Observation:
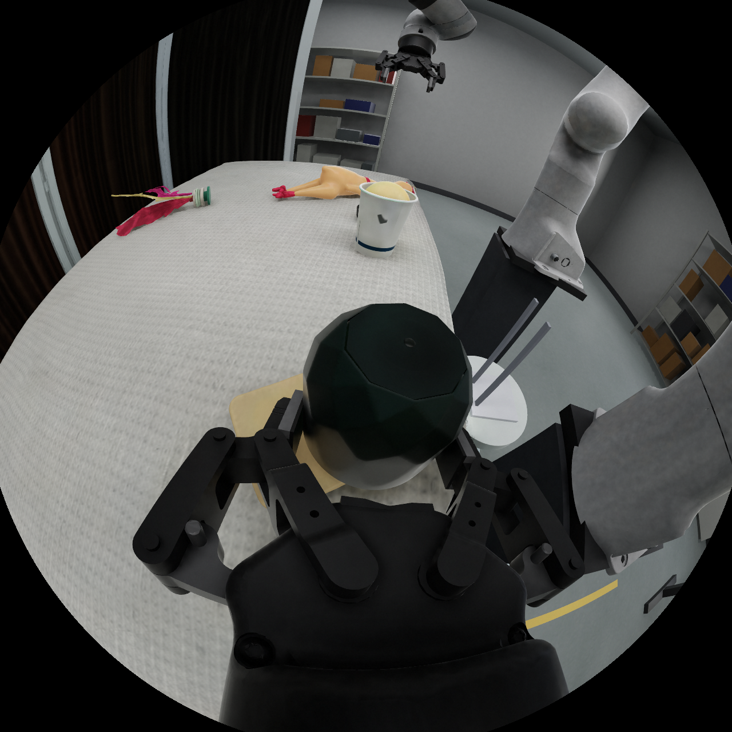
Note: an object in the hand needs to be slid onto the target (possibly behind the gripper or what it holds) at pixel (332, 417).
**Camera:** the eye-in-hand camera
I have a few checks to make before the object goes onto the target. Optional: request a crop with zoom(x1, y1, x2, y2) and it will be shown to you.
zoom(130, 210, 560, 640)
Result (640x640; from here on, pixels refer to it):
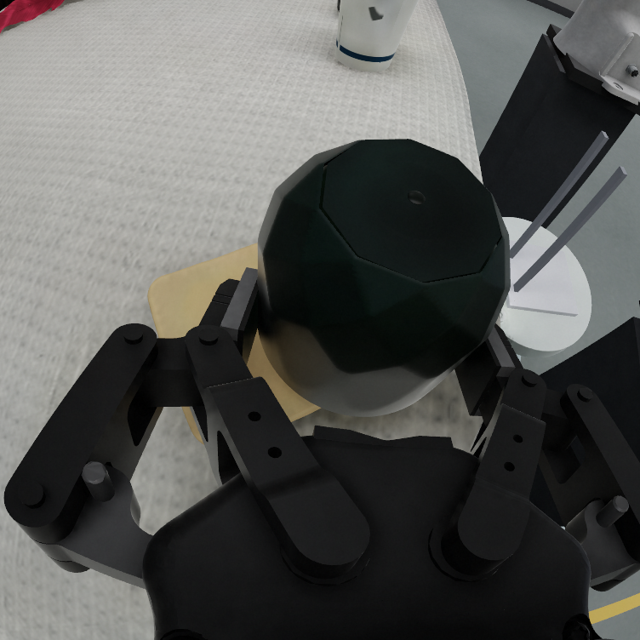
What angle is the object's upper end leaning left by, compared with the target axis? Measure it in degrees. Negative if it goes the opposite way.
0
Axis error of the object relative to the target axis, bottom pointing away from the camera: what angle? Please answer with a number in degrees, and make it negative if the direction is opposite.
-1
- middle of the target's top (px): (301, 308)
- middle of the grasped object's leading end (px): (360, 316)
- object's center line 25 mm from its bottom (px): (375, 283)
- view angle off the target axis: 25°
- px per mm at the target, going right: 2.5
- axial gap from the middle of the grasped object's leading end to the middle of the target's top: 10 mm
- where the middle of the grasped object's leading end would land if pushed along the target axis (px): (355, 326)
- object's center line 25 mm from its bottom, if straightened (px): (375, 284)
